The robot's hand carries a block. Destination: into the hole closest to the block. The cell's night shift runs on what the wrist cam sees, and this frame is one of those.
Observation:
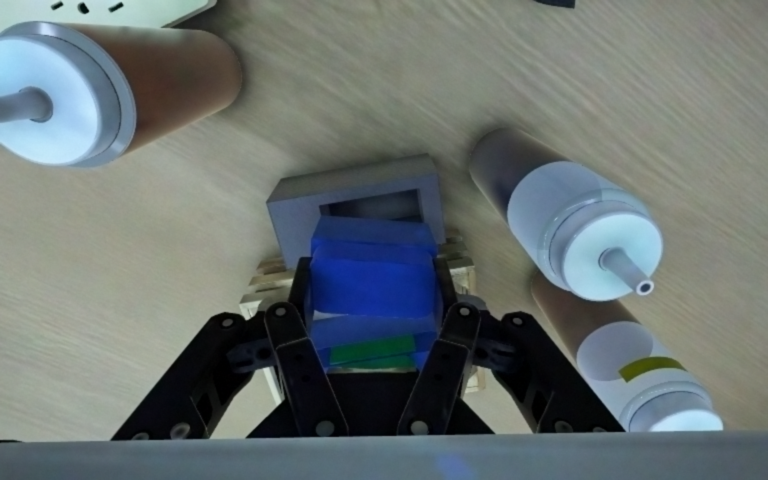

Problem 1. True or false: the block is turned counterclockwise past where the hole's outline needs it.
False

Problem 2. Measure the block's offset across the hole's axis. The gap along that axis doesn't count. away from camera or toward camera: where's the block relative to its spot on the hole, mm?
away from camera, 5.2 mm

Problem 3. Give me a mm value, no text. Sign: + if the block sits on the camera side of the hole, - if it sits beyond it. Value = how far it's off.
-5.2

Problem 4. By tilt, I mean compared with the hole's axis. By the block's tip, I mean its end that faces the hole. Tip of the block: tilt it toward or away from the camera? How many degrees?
Toward, 5°

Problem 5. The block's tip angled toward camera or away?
away

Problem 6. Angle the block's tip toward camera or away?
toward
